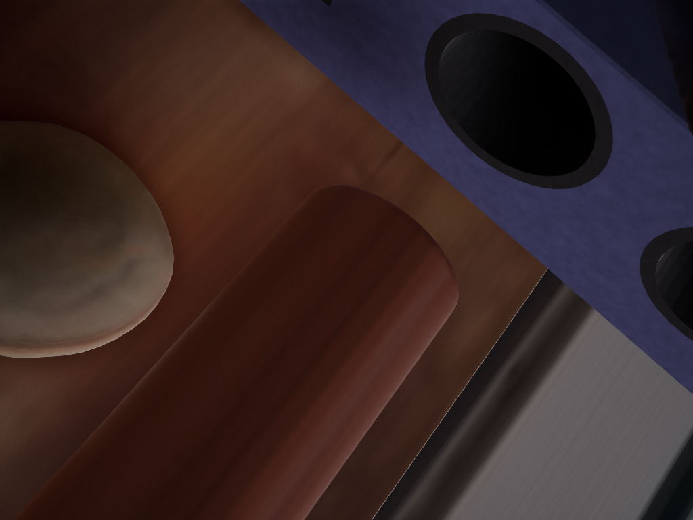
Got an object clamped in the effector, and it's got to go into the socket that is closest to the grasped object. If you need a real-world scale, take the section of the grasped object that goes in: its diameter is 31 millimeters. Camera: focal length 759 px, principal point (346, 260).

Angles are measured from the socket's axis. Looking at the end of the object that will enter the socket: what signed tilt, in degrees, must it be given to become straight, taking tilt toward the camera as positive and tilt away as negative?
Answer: 5°

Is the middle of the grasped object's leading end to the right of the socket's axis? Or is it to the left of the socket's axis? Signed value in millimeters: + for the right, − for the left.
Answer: -0.5

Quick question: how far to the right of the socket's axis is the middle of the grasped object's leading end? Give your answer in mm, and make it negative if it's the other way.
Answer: -0.5

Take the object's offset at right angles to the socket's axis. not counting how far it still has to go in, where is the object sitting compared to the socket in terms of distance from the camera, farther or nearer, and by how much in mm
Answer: farther, 6.5 mm

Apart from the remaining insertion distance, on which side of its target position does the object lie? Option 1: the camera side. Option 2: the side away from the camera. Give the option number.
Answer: 2

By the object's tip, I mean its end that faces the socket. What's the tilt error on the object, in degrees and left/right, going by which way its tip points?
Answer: 2° left

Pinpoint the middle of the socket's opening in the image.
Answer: (512, 107)

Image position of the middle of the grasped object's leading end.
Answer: (383, 249)

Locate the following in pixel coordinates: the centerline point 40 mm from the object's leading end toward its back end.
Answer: (232, 436)

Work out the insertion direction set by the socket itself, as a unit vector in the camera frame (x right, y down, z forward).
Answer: [0.63, -0.70, 0.35]

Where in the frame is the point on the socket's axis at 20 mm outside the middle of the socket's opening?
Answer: (447, 181)

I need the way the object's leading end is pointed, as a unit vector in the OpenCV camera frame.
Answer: [0.58, -0.70, 0.43]

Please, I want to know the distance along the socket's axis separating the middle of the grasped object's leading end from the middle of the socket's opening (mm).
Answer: 34.1 mm

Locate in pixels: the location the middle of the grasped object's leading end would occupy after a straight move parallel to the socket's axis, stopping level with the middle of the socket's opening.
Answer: (495, 122)

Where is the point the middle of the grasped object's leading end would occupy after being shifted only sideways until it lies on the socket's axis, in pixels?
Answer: (396, 239)
